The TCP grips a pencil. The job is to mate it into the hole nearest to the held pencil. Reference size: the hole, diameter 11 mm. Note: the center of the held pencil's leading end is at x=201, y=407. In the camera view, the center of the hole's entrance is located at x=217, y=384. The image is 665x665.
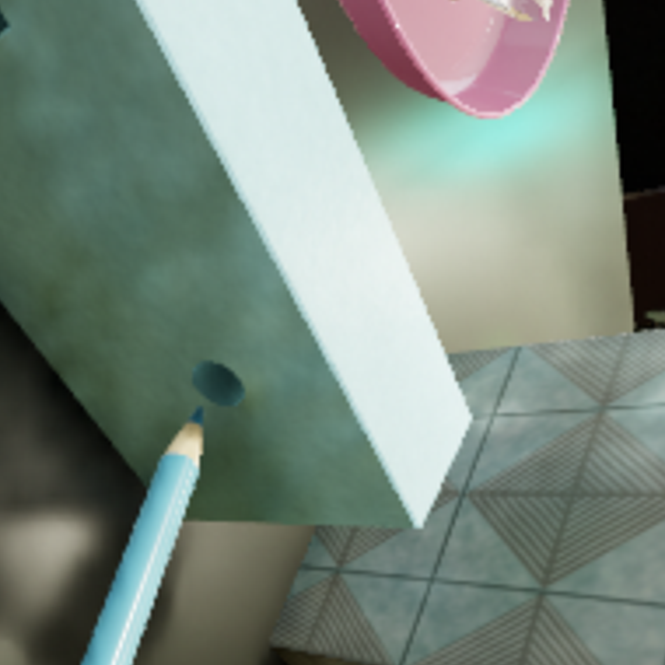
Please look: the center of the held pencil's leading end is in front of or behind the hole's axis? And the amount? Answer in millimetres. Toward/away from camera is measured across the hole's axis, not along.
Behind, 0.3 mm
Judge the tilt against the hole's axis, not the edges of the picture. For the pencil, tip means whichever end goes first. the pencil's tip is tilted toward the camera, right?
no
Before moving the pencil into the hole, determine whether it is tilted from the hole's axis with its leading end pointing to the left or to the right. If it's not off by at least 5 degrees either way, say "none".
Left
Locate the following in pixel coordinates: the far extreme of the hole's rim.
x=207, y=399
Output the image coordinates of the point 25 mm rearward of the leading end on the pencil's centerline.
x=161, y=514
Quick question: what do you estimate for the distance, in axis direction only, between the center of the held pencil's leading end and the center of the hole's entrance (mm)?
6.1 mm
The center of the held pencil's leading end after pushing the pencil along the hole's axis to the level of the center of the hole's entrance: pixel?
x=216, y=384
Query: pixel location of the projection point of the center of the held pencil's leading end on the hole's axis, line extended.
x=202, y=407
